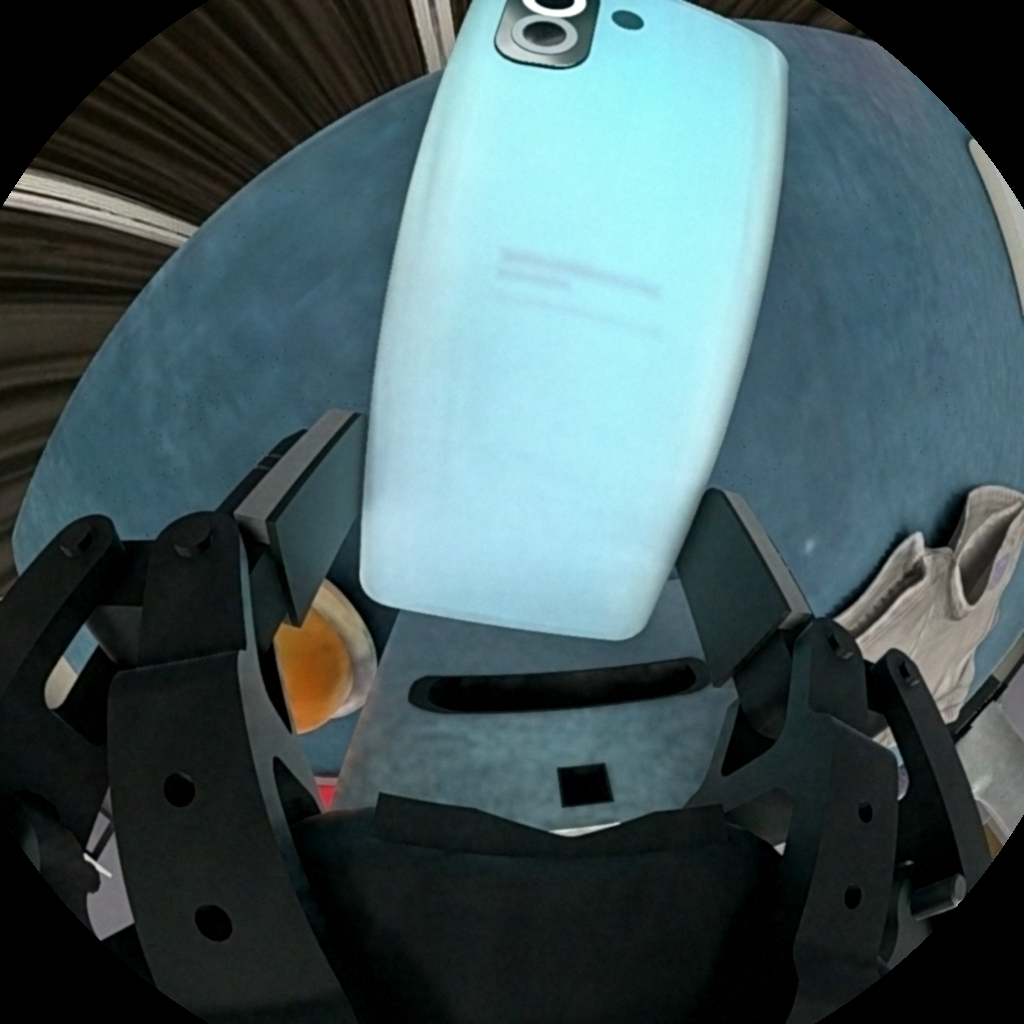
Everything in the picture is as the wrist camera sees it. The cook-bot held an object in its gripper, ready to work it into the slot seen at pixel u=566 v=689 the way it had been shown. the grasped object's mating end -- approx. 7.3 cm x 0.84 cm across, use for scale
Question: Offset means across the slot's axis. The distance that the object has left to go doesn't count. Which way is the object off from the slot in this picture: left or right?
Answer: left

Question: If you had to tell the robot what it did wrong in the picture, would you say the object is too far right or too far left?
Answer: I'd say it's too far left.

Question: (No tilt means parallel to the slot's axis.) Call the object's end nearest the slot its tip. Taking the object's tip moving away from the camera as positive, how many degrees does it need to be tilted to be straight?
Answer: -5.3°

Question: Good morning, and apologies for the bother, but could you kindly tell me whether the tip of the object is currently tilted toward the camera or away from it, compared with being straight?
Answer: Away

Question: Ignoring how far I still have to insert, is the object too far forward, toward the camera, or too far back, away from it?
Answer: It's too far forward.

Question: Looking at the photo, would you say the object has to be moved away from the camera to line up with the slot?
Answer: Yes

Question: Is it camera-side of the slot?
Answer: Yes.

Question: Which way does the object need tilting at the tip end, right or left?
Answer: Right

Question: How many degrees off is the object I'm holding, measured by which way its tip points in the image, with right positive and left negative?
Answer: -13.3°
